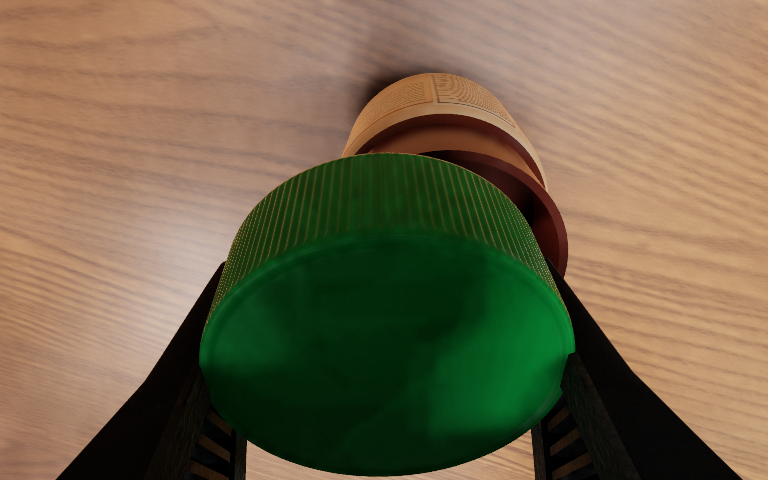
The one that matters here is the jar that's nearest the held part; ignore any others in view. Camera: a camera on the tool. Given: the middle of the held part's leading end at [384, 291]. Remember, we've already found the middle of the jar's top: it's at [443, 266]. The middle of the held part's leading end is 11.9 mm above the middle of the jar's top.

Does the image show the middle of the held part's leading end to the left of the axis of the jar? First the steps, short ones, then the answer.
Leading end at [384, 291], jar at [443, 266]
Gap along the axis ≈ 11.9 mm
Pushed straight on, it lands at [386, 263]
Its miss has a component of 57.0 px left
Scale that way ≈ 4.12 px/mm
Offset = 57.0 / 4.12 = 13.8 mm
Answer: Yes
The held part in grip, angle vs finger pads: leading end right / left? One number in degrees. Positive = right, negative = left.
-1
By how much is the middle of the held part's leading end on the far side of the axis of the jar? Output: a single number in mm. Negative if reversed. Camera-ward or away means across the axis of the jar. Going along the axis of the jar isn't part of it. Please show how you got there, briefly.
Leading end at [384, 291], jar at [443, 266]
Gap along the axis ≈ 11.9 mm
Pushed straight on, it lands at [386, 263]
Its miss has a component of 3.8 px to the near side
Scale that way ≈ 3.49 px/mm
Offset = 3.8 / 3.49 = 1.1 mm
Answer: -1.1
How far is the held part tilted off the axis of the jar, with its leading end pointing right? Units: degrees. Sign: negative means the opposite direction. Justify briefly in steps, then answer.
Leading end at [384, 291]
20 mm back along its center line: [388, 364]
If it were straight, that would be at [379, 354]
The difference has a component of 8.3 px right
At about 5.38 px/mm, that's 8.3 / 5.38 = 1.5 mm
Its back end leans asin(1.5 / 20) = 4° that way, so its leading end points left
Answer: -4
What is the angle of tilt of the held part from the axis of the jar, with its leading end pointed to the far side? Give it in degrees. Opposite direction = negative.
-7
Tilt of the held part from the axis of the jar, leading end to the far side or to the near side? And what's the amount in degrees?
Near side, 7°
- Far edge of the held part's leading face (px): [389, 387]
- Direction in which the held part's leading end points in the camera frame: [-0.03, -0.59, 0.81]
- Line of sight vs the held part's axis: 42°
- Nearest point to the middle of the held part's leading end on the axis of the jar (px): [447, 295]
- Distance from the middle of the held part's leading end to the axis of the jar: 13.9 mm
